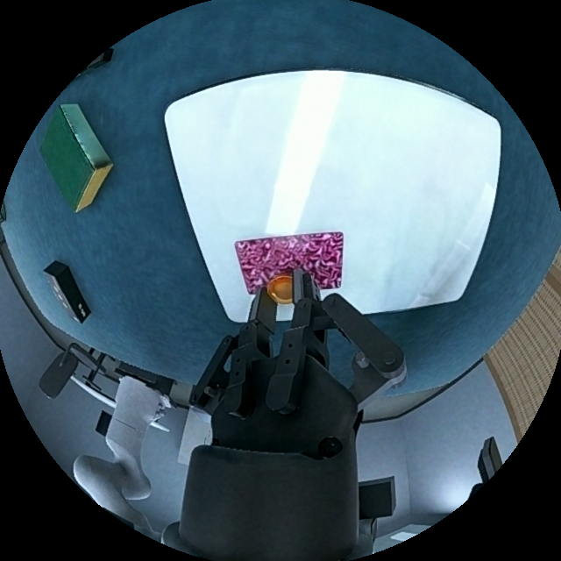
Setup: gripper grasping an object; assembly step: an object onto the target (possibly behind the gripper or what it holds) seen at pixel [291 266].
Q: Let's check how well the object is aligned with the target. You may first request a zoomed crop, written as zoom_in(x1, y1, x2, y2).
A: zoom_in(200, 130, 390, 320)
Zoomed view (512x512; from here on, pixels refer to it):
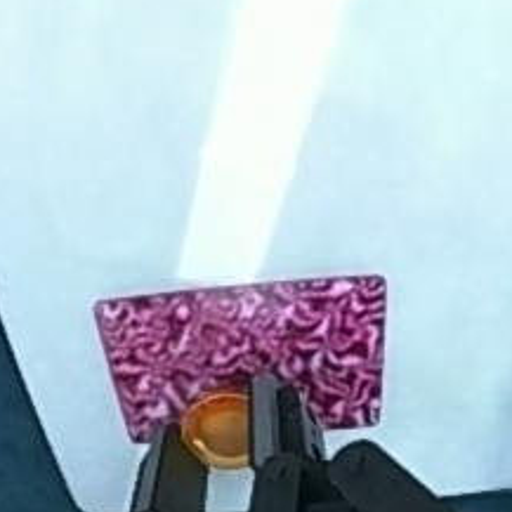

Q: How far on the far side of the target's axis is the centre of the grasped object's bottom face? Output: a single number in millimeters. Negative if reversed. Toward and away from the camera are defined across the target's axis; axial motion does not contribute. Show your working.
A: Leading end at (230, 425), target at (246, 367)
Gap along the axis ≈ 11.3 mm
Pushed straight on, it lands at (231, 403)
Its miss has a component of 36.0 px to the far side
Scale that way ≈ 2.54 px/mm
Offset = 36.0 / 2.54 = 14.2 mm
So: 14.2

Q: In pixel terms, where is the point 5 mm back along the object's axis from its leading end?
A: (230, 436)

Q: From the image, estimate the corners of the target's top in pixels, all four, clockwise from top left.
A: (89, 301), (387, 274), (379, 427), (131, 445)

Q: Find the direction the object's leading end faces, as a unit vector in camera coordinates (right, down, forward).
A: [0.05, -0.62, 0.78]

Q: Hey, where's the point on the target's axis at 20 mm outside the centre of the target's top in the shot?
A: (246, 406)

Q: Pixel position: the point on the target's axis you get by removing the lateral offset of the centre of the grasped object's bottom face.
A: (246, 388)

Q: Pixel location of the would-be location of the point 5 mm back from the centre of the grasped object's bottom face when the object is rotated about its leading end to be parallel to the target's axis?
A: (230, 435)
